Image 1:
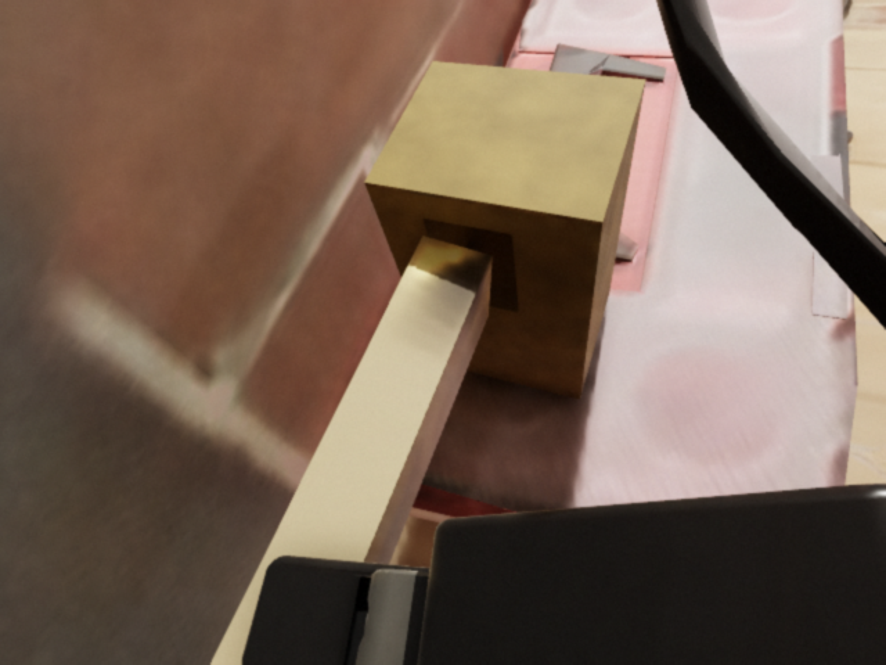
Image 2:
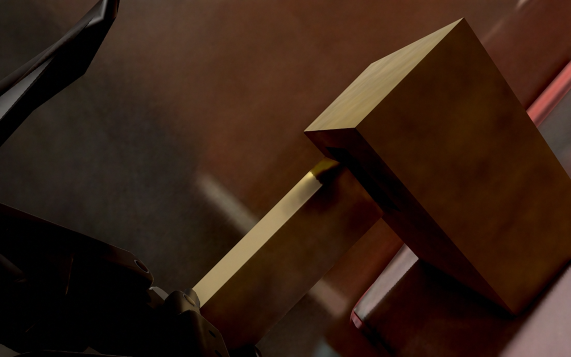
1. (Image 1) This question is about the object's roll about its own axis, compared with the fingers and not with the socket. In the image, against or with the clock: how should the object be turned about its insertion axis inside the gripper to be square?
against the clock
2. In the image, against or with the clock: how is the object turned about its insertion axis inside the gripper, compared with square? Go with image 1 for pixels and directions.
with the clock
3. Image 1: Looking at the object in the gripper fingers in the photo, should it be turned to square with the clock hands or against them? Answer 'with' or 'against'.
against
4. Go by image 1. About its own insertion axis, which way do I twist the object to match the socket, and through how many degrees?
Counterclockwise, through 7 degrees.
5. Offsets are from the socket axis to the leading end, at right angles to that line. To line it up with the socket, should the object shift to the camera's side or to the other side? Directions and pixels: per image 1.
the camera's side
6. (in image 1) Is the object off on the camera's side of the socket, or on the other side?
the other side
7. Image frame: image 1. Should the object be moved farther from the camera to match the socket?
No
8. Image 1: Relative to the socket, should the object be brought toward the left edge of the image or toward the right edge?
It should be brought toward the right edge.
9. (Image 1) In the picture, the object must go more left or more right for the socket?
More right
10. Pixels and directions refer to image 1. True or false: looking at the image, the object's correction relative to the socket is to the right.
True
